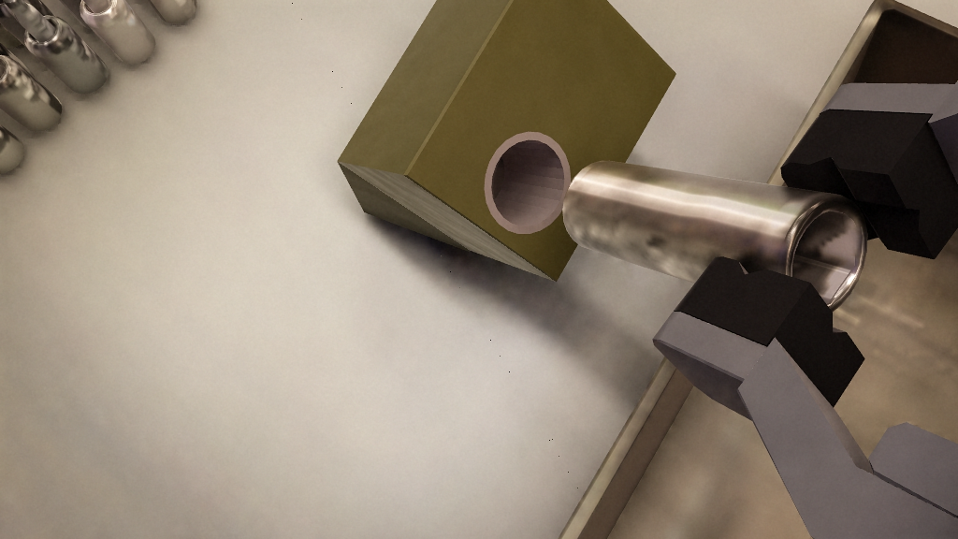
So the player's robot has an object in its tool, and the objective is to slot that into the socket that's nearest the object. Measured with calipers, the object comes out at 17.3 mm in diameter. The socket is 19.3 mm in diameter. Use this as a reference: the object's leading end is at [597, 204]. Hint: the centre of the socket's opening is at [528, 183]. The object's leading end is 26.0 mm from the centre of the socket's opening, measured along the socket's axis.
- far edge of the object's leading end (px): [631, 210]
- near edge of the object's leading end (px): [561, 198]
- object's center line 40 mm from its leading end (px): [768, 245]
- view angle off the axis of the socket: 33 degrees
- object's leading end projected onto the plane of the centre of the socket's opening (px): [526, 191]

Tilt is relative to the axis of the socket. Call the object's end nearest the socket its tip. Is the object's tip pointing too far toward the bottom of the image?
No

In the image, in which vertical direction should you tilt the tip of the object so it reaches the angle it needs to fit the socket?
Down

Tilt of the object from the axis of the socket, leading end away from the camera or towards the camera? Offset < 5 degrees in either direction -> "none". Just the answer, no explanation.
none

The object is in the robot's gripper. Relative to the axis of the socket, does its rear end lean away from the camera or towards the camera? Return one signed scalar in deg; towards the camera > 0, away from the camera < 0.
-1

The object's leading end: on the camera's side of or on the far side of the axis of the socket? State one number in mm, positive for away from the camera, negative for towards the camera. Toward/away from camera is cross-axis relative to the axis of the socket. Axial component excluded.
-0.4

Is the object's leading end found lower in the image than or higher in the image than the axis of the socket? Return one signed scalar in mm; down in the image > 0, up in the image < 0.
1.9

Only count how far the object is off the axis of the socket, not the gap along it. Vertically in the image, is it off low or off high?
Low
